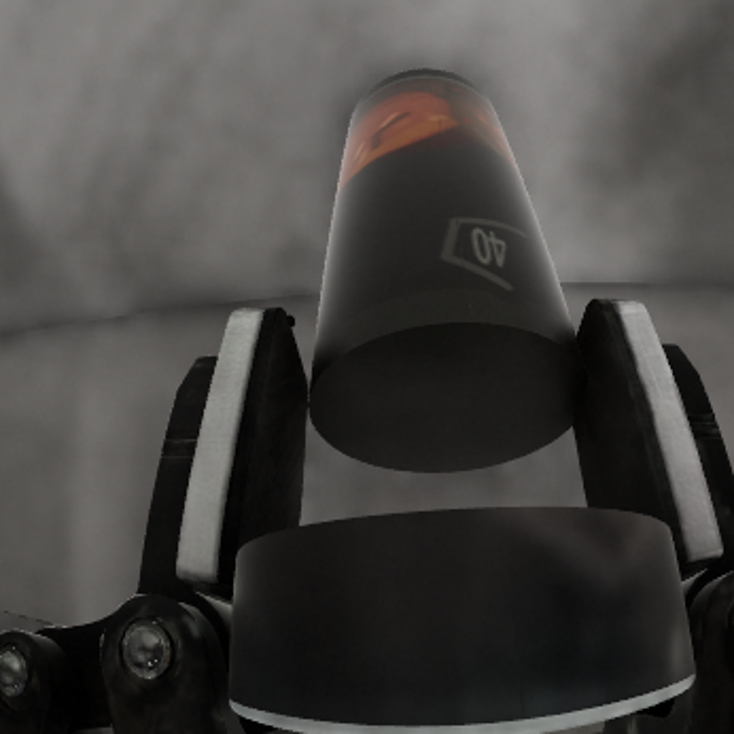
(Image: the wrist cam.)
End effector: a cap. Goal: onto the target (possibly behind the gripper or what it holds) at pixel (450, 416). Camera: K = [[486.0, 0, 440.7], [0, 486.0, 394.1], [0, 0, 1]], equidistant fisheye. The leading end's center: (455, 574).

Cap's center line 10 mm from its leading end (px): (461, 677)
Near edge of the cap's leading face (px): (446, 508)
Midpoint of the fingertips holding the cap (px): (437, 329)
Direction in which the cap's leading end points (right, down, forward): [-0.04, -0.85, 0.53]
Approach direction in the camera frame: [-0.07, -0.84, 0.54]
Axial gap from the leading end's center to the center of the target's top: 25 mm
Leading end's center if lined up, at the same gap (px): (466, 595)
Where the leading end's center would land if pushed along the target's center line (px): (438, 358)

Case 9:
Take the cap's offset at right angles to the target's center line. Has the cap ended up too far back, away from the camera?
No

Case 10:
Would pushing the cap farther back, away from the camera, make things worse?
No

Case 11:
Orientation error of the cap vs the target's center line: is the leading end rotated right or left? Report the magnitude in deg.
Right, 1°
